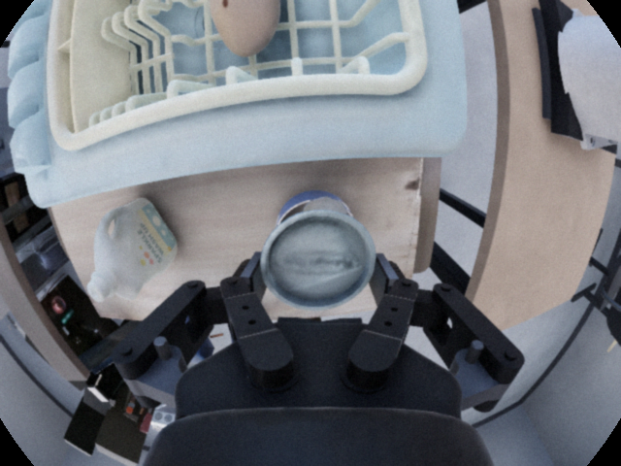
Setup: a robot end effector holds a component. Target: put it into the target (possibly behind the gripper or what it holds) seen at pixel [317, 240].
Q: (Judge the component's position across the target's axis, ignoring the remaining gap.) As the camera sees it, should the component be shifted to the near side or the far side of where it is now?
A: the far side
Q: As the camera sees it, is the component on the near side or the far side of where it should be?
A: the near side
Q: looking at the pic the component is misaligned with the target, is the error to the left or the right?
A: to the left
